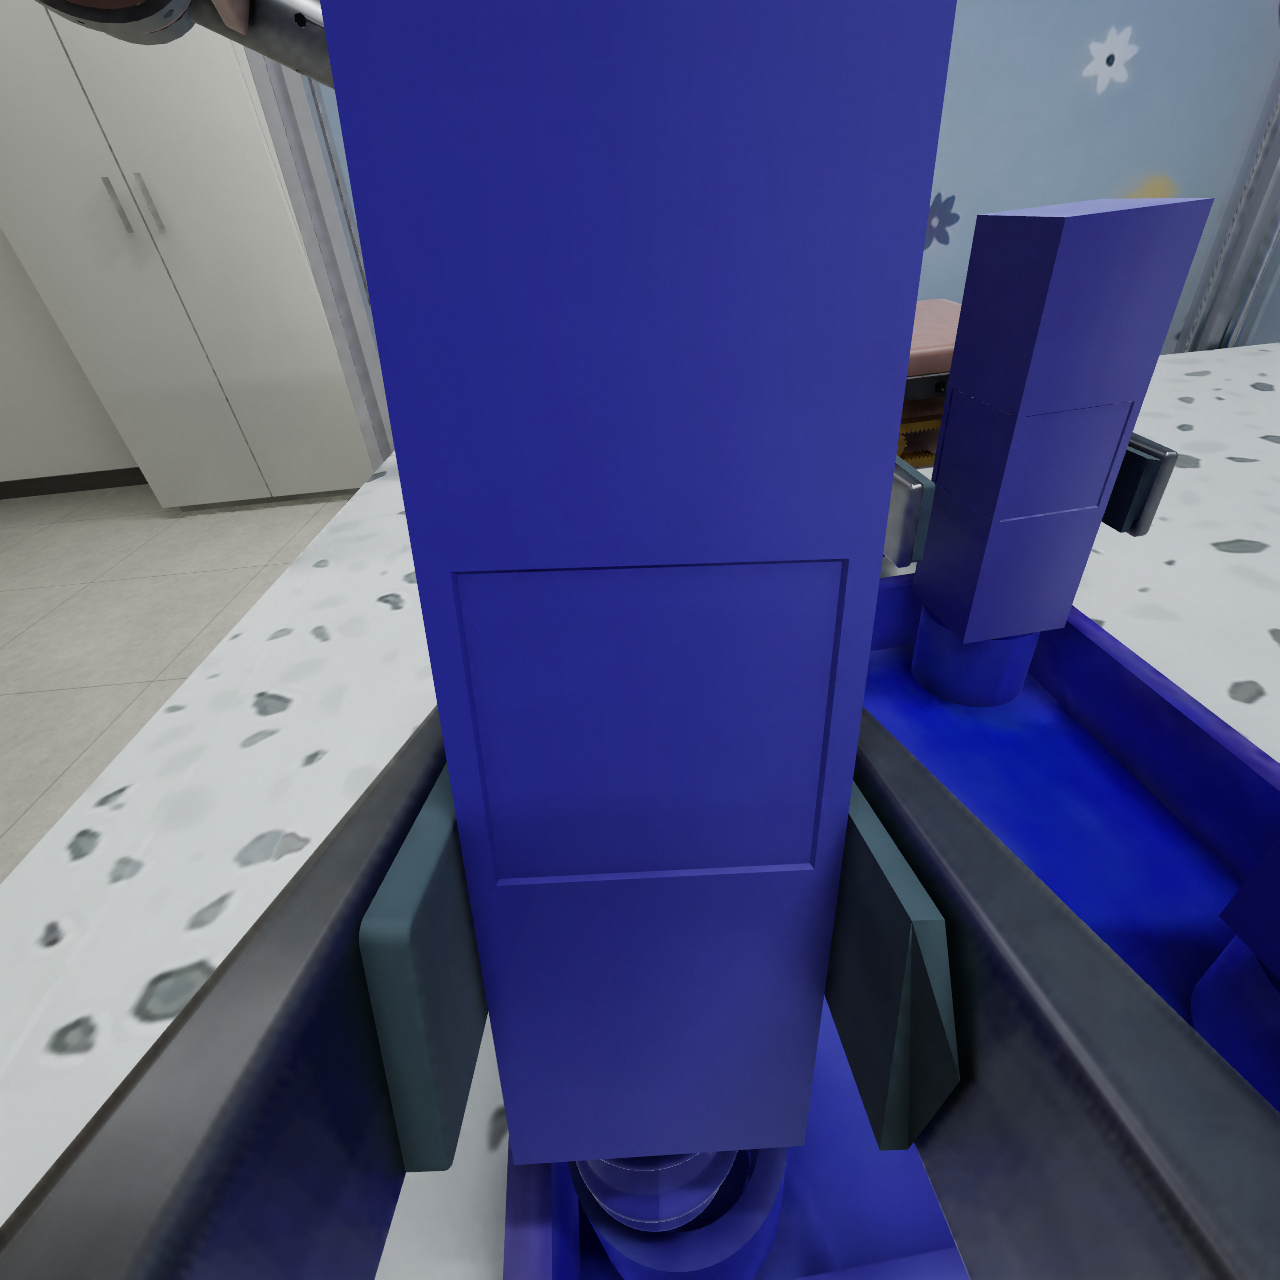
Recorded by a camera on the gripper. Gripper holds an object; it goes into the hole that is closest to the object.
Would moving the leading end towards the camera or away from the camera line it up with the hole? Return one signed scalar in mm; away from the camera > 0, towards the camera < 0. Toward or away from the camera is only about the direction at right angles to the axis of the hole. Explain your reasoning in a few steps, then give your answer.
Leading end at [653, 1142], hole at [674, 1119]
Gap along the axis ≈ 4.2 mm
Pushed straight in, it lands at [655, 1153]
Its miss has a component of 26.8 px towards the camera
Scale that way ≈ 8.26 px/mm
Offset = 26.8 / 8.26 = 3.2 mm
Answer: 3.2
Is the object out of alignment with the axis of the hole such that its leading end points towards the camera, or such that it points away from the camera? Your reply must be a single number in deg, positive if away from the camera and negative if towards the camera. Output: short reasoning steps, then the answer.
If it were straight, the object would be seen about 17° from end-on
It's seen about 28° from end-on
Its tail end leans 28 - 17 = 11° away from the camera, so its leading end points towards the camera
Answer: -11
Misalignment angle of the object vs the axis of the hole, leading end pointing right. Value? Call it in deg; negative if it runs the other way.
-7
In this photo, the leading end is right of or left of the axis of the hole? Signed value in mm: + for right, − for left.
-3.7
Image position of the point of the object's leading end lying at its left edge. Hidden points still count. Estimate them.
[579, 1160]
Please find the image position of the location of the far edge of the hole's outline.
[654, 1030]
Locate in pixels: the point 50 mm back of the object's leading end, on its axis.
[647, 863]
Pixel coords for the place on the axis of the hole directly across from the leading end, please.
[672, 1108]
